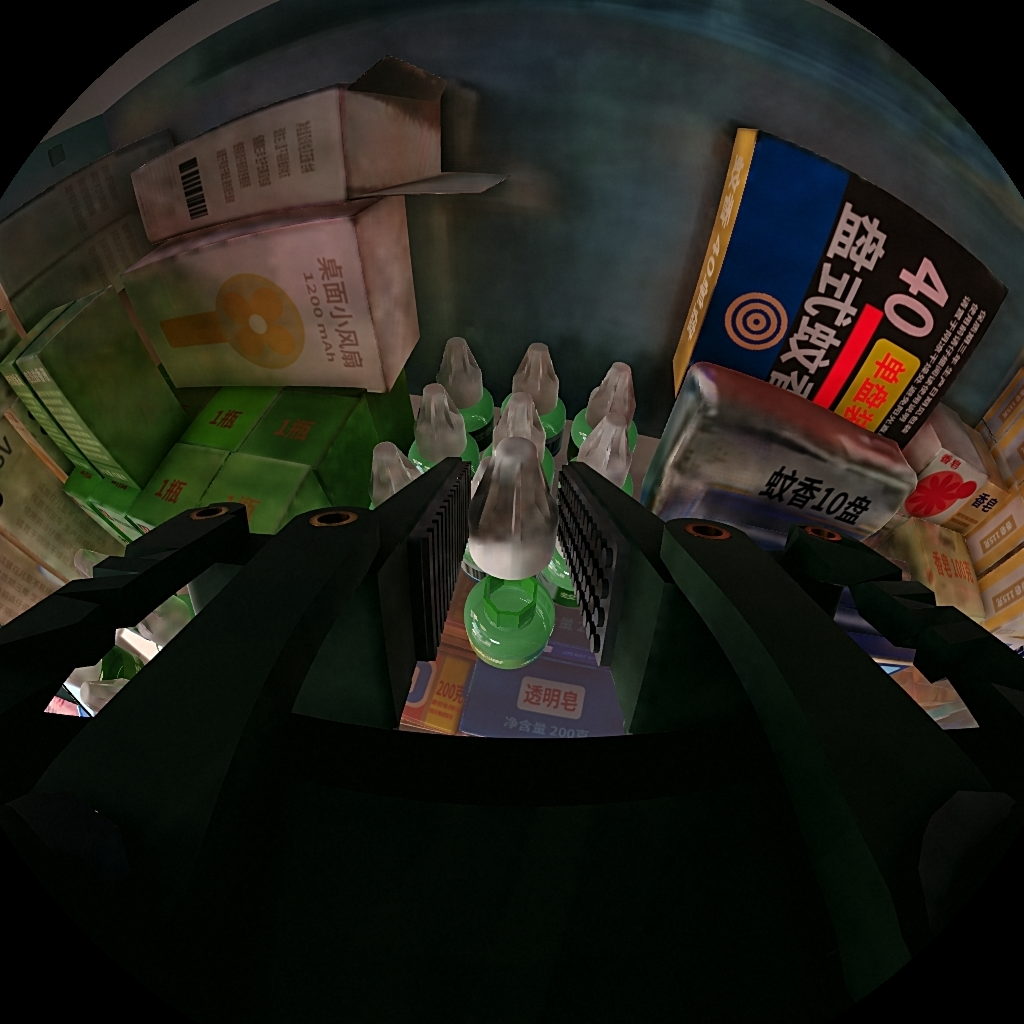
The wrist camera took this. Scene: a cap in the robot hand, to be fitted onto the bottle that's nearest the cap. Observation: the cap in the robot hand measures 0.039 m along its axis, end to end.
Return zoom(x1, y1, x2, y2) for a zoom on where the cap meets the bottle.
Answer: zoom(370, 410, 650, 690)
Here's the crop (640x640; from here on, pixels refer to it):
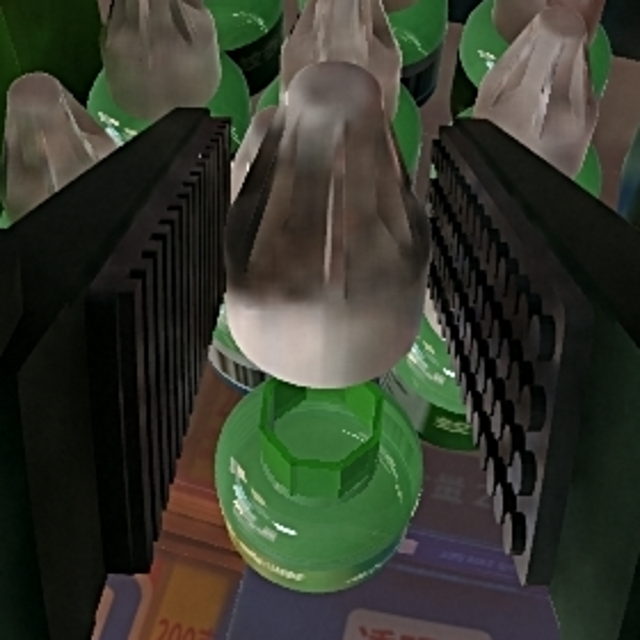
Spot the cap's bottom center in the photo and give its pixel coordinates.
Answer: [324, 306]
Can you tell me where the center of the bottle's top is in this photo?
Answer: [321, 411]
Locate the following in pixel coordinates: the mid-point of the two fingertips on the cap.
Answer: [328, 205]
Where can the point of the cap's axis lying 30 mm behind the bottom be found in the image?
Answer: [333, 145]
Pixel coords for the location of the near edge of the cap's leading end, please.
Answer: [320, 389]
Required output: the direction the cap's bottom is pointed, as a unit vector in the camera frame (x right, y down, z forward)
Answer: [-0.03, 0.66, 0.75]
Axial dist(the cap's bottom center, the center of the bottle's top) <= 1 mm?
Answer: no
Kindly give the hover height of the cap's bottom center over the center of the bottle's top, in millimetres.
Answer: 32.6 mm
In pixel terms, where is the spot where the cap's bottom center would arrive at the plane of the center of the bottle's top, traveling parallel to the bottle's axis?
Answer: [320, 399]
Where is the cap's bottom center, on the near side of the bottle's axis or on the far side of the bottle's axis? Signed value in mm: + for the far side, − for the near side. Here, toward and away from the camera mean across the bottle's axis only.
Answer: 2.2
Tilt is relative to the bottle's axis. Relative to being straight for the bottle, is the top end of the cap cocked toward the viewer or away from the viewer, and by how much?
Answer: Away from the viewer, 8°
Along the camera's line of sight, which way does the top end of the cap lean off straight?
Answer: Away from the camera
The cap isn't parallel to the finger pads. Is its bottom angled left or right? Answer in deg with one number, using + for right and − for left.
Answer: 0
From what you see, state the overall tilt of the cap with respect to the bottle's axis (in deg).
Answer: 8°
